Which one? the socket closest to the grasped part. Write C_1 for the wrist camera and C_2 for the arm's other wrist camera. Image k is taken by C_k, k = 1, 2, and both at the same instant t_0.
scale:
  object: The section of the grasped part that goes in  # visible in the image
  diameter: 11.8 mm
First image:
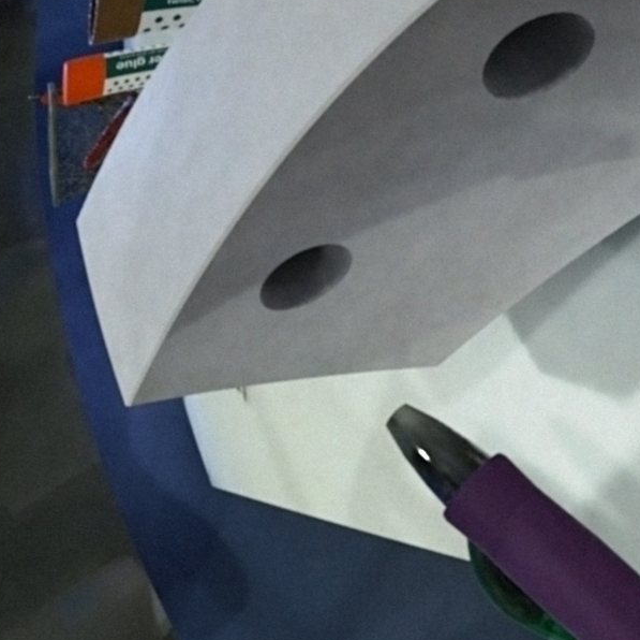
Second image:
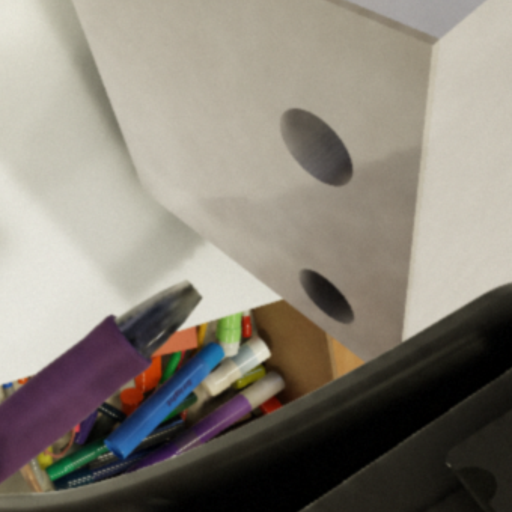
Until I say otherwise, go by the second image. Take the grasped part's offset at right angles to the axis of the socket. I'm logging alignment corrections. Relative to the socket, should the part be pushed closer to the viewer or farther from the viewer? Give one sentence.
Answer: It should be pushed closer to the viewer.
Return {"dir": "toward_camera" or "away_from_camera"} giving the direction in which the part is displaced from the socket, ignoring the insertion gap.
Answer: {"dir": "away_from_camera"}
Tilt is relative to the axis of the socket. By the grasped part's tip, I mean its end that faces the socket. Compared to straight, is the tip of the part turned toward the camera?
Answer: Yes
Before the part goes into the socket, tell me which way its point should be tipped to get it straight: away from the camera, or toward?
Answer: Away
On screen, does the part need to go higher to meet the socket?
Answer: Yes
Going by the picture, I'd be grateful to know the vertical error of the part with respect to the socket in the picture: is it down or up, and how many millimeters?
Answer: Down, 5.0 mm
